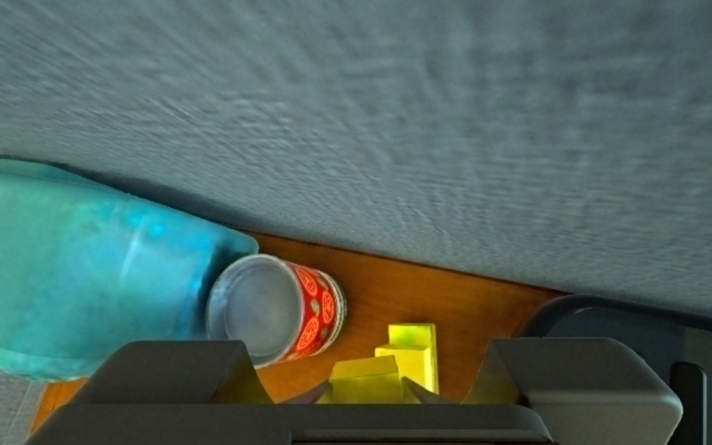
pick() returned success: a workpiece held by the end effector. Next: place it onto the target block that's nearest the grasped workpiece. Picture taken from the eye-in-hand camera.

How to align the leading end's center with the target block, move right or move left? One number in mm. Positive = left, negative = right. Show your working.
Leading end at (368, 388), target block at (400, 378)
Gap along the axis ≈ 30.1 mm
Pushed straight on, it lands at (382, 377)
Its miss has a component of 17.3 px left
Scale that way ≈ 1.75 px/mm
Offset = 17.3 / 1.75 = 9.9 mm
Answer: -9.9
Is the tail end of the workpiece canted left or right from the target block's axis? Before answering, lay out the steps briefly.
Leading end at (368, 388)
10 mm back along its center line: (368, 396)
If it were straight, that would be at (362, 393)
The difference has a component of 5.7 px right
At about 2.12 px/mm, that's 5.7 / 2.12 = 2.7 mm
Its tail end leans asin(2.7 / 10) = 16° that way, so its leading end points left
Answer: right
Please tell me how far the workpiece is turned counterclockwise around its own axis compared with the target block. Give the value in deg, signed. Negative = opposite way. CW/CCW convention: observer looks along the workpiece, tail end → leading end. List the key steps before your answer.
Across its leading end, its midline runs from (338, 392) to (399, 385)
Matched to the target block, that would run from (337, 388) to (399, 388)
So it's rolled about 6° counterclockwise
Answer: +6
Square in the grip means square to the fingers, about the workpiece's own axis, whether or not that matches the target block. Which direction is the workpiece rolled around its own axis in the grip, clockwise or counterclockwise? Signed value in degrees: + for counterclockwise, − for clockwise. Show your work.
Across its leading end, its midline runs from (338, 392) to (399, 385)
Square in the fingers, that would run from (337, 388) to (399, 388)
So it's rolled about 6° counterclockwise
Answer: +6
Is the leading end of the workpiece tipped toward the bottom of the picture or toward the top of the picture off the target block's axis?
up
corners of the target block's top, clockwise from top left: (374, 347), (425, 349), (428, 411), (375, 407)
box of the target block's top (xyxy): [374, 347, 428, 411]
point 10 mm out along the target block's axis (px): (396, 381)
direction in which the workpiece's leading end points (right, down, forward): [0.04, 0.15, 0.99]
